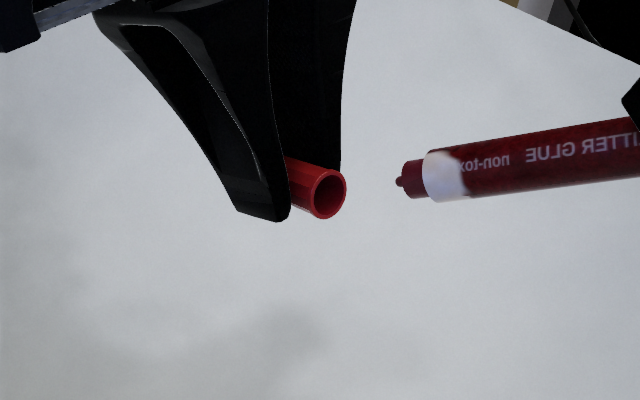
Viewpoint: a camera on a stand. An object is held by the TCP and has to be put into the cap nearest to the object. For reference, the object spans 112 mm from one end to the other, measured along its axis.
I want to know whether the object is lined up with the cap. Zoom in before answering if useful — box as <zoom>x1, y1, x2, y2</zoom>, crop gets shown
<zoom>290, 60, 530, 300</zoom>
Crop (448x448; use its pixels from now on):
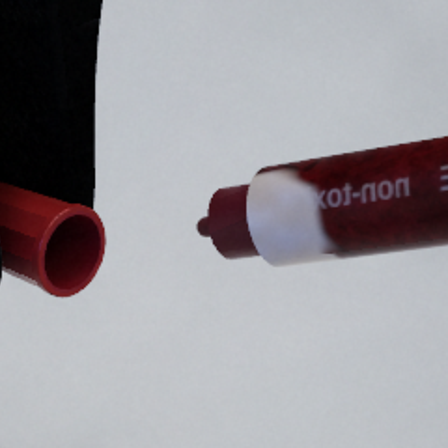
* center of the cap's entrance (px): [72, 252]
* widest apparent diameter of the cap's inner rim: 78 px
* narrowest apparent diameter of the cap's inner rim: 52 px
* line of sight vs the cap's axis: 47°
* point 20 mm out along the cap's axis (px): [167, 287]
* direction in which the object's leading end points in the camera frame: [-0.77, 0.11, 0.62]
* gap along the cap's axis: 0.0204 m
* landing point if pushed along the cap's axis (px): [100, 194]
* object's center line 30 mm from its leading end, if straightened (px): [361, 283]

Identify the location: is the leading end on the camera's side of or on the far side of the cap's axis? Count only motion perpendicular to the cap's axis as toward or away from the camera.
far side

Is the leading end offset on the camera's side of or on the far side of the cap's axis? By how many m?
far side, 0.0014 m

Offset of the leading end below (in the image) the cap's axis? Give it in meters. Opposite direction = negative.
-0.0097

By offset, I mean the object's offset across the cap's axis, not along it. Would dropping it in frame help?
Yes

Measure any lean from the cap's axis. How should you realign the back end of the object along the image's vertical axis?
Tilt it down

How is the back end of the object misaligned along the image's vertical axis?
Tilted up

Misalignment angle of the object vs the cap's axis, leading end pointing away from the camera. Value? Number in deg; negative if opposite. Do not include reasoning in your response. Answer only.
-1
